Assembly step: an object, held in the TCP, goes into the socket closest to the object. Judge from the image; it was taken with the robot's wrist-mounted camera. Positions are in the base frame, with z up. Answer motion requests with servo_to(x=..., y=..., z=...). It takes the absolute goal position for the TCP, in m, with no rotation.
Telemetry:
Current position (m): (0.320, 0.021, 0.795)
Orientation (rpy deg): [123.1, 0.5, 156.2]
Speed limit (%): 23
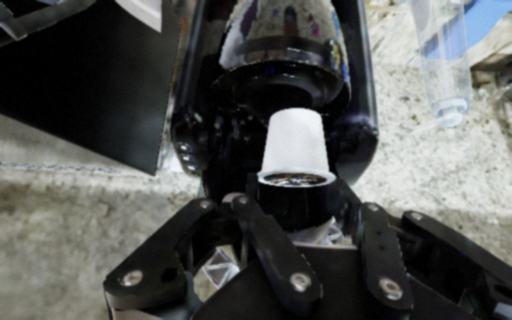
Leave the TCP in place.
servo_to(x=0.320, y=0.021, z=0.795)
